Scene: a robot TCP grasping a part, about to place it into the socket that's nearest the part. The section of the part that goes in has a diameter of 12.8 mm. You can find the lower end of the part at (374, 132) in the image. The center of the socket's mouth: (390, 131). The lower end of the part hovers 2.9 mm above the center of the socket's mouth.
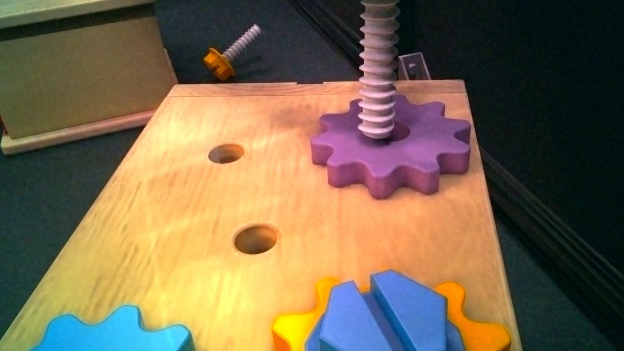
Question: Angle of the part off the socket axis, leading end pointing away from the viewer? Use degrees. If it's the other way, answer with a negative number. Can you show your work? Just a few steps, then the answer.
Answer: If it were straight, the part would be seen about 59° from end-on
It's seen about 65° from end-on
Its rear end leans 65 - 59 = 6° away from the viewer, so its leading end points toward the viewer
=> -6
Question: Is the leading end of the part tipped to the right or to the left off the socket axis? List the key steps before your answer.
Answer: Leading end at (374, 132)
30 mm back along its center line: (377, 42)
If it were straight, that would be at (373, 45)
The difference has a component of 4.5 px to the right
At about 3.35 px/mm, that's 4.5 / 3.35 = 1.3 mm
Its rear end leans asin(1.3 / 30) = 2° that way, so its leading end points to the left
=> Left
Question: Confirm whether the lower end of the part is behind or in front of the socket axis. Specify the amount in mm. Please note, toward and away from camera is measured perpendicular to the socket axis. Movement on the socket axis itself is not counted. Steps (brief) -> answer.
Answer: Leading end at (374, 132), socket at (390, 131)
Gap along the axis ≈ 2.9 mm
Pushed straight in, it lands at (374, 140)
Its miss has a component of 8.7 px toward the viewer
Scale that way ≈ 1.55 px/mm
Offset = 8.7 / 1.55 = 5.6 mm
=> 5.6 mm in front
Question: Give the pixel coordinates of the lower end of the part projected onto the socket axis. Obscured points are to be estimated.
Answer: (390, 123)
